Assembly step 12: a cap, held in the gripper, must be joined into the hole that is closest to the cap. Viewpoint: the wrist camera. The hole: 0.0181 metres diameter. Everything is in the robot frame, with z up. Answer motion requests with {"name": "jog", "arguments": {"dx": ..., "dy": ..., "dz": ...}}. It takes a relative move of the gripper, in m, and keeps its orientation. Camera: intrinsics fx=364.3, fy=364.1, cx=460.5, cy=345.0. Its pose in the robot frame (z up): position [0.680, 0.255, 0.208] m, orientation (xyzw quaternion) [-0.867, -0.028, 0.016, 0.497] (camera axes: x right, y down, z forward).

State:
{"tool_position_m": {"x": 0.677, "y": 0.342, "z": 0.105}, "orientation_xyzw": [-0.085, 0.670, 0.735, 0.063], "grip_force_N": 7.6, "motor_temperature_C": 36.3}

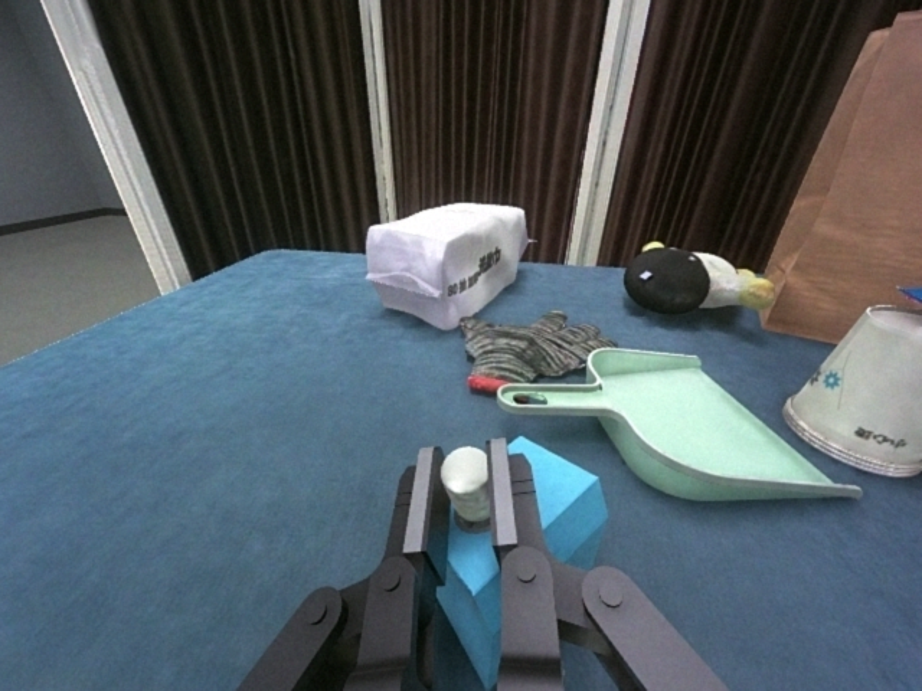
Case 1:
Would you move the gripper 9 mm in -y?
{"name": "jog", "arguments": {"dx": 0.000, "dy": -0.009, "dz": 0.000}}
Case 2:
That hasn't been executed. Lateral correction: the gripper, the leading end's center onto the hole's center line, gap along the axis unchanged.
{"name": "jog", "arguments": {"dx": 0.000, "dy": 0.000, "dz": 0.000}}
